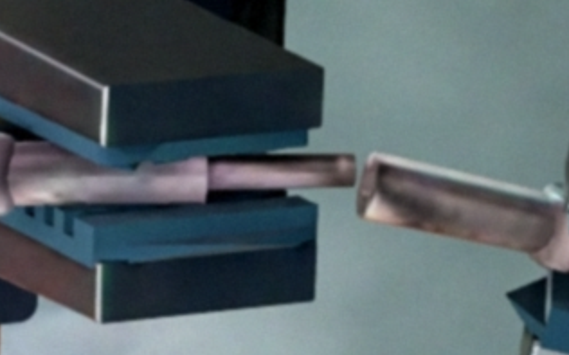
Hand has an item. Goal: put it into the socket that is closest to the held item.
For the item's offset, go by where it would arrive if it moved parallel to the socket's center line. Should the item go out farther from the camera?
No
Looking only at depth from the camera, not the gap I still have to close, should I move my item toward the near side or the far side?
Toward the near side.
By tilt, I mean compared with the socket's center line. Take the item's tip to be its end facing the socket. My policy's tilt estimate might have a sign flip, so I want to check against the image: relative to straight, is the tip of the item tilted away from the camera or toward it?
The tip is tilted toward the camera.
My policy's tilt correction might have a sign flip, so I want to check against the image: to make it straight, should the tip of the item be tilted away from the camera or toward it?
The tip should be tilted away from the camera.
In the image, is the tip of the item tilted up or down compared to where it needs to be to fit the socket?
up
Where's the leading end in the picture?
(356, 170)
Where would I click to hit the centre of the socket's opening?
(369, 185)
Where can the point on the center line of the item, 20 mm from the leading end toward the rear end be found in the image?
(147, 172)
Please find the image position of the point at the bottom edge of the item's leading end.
(356, 187)
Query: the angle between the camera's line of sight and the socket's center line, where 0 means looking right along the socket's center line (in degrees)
77
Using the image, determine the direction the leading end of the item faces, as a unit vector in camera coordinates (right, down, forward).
[1.00, -0.01, 0.08]
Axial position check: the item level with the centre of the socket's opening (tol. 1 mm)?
yes
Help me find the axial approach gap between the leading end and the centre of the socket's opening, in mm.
1
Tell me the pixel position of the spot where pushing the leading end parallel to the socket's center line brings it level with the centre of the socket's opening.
(363, 171)
